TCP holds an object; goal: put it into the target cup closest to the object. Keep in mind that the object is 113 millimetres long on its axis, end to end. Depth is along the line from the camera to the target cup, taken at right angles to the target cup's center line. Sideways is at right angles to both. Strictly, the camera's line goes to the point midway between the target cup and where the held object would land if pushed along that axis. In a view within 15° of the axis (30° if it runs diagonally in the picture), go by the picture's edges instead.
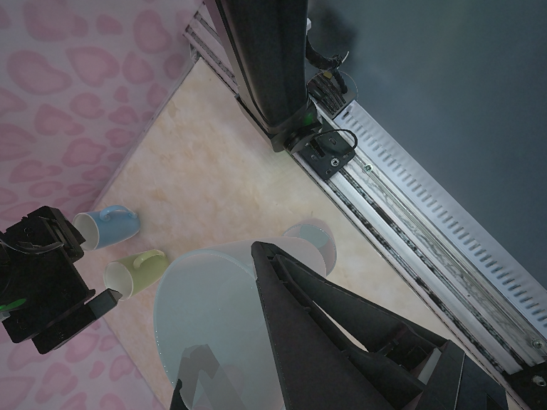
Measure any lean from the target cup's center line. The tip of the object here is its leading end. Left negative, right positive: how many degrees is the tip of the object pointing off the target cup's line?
10°
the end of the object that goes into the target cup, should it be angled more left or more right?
left
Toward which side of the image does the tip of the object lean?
Right
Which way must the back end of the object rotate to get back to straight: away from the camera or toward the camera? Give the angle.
Away from the camera, 2°
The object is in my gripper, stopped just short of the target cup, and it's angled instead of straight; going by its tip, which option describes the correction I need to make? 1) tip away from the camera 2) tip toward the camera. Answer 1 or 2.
2
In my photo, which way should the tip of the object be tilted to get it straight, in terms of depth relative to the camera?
Toward the camera
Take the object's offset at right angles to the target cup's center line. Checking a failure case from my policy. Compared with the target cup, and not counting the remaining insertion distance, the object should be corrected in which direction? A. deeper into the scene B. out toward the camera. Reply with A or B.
A
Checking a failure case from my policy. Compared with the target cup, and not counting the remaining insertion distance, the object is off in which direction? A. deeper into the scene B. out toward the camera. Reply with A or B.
B
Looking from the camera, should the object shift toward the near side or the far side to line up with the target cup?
Far side
